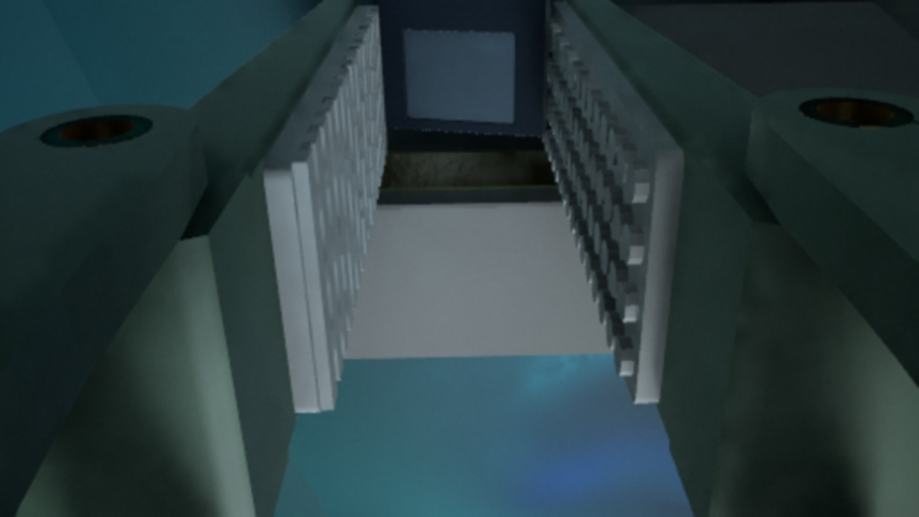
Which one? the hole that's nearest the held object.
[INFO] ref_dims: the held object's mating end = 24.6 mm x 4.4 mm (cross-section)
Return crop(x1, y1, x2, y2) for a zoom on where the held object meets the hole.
crop(230, 0, 660, 430)
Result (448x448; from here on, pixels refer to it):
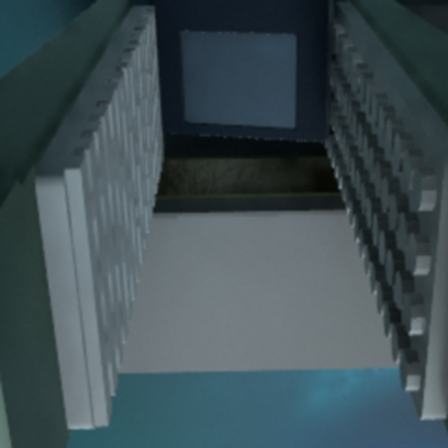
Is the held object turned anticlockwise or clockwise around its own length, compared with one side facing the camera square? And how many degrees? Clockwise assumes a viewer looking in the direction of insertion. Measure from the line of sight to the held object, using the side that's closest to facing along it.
clockwise, 14°
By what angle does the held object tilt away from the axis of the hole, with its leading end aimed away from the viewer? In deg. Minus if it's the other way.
-11
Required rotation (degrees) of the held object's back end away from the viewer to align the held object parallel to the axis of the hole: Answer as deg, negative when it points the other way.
-11
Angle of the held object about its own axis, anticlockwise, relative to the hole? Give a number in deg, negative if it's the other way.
-15
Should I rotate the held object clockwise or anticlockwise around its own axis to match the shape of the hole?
anticlockwise
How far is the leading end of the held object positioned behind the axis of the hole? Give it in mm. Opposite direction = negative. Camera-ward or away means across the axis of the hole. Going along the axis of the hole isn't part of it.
-0.4
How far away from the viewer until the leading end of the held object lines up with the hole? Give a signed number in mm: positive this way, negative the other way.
0.4
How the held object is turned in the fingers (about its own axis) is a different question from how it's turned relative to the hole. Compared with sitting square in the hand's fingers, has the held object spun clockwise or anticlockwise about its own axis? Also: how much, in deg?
clockwise, 15°
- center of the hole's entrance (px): (247, 175)
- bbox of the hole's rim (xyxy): [144, 156, 353, 196]
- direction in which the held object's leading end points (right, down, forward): [0.02, 0.90, 0.44]
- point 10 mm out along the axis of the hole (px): (247, 115)
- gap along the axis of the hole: 7.4 mm
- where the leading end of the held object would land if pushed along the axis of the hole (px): (243, 177)
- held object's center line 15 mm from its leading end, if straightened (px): (242, 32)
